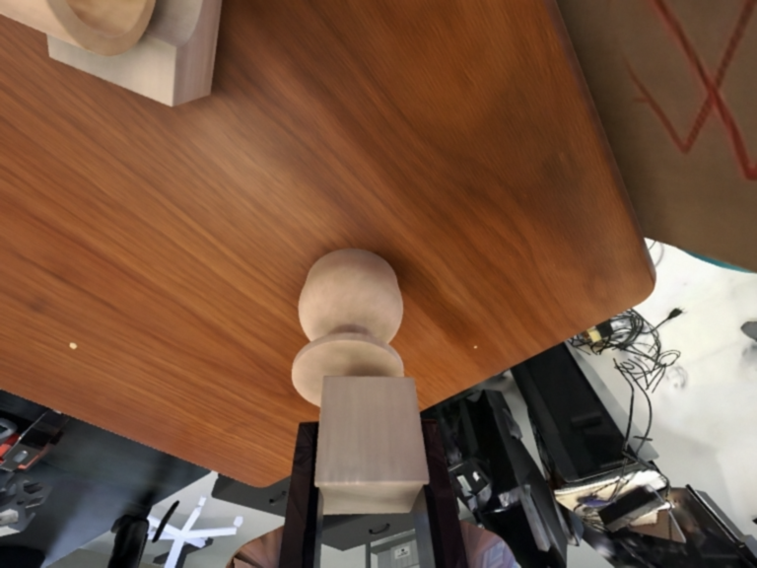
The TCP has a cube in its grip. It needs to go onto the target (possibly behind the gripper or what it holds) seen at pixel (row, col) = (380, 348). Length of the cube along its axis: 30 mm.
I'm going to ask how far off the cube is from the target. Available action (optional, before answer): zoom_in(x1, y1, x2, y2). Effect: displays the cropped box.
zoom_in(190, 248, 510, 568)
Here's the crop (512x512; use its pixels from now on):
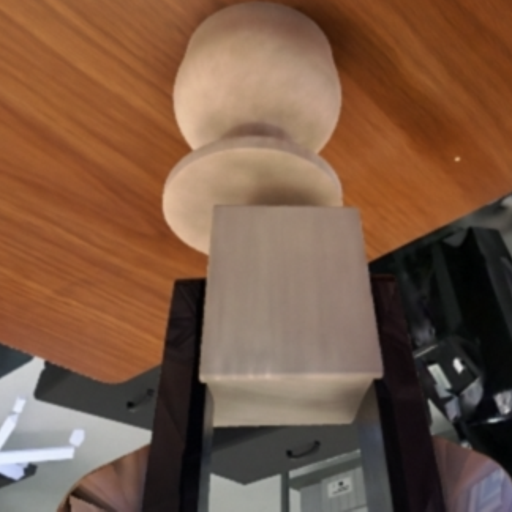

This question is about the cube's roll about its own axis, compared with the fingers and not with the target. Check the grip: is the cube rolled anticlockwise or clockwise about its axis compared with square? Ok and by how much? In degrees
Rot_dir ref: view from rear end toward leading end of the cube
Clockwise, 3 deg

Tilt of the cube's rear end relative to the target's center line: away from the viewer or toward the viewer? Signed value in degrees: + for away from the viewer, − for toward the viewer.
7

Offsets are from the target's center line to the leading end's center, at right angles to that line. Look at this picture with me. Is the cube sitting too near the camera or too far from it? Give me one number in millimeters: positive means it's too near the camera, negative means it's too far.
+2.6 mm

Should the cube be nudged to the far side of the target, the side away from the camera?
Yes

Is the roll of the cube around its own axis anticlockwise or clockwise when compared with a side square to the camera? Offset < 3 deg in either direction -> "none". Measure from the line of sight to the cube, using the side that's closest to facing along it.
Clockwise

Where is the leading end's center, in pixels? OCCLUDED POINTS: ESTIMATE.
(280, 240)

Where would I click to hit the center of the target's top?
(253, 211)

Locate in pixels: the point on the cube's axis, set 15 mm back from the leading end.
(281, 314)

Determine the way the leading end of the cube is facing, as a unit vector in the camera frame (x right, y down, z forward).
[-0.04, -0.68, 0.73]

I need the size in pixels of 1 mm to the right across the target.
4.4

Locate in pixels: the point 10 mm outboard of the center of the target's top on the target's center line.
(251, 250)

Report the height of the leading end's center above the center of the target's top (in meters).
0.0094 m

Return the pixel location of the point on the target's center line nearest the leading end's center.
(251, 248)

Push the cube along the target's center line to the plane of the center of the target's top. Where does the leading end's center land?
(280, 204)
